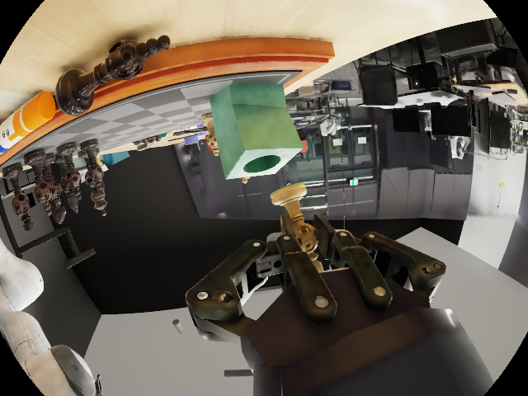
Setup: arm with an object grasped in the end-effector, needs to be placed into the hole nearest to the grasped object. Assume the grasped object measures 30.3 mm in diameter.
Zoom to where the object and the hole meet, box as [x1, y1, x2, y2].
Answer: [190, 140, 350, 300]
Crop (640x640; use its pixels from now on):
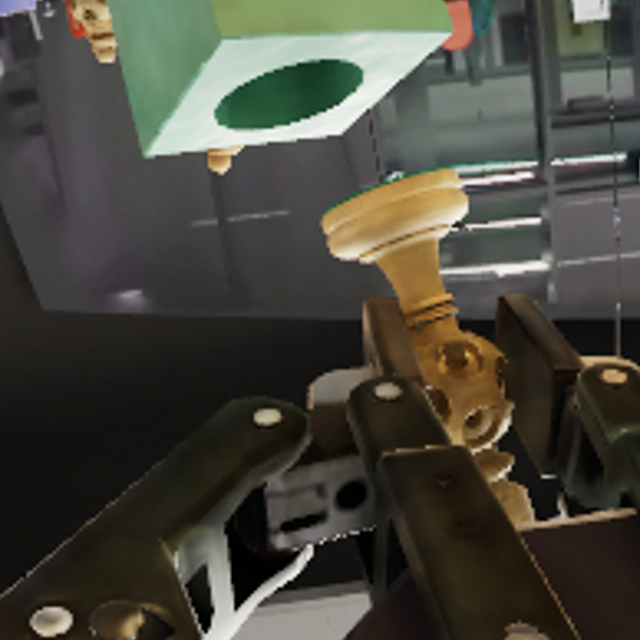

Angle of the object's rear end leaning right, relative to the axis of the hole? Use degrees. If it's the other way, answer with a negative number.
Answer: 0.7

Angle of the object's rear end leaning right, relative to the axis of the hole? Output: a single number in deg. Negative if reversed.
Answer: 0.7

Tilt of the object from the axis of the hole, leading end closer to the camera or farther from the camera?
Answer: Closer
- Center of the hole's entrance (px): (290, 97)
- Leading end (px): (388, 191)
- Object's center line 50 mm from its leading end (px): (463, 422)
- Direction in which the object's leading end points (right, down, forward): [-0.30, -0.94, 0.16]
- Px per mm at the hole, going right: 4.6
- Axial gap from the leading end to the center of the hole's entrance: 26.9 mm
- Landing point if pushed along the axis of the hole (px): (349, 76)
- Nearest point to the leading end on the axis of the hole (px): (325, 212)
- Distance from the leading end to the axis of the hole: 13.7 mm
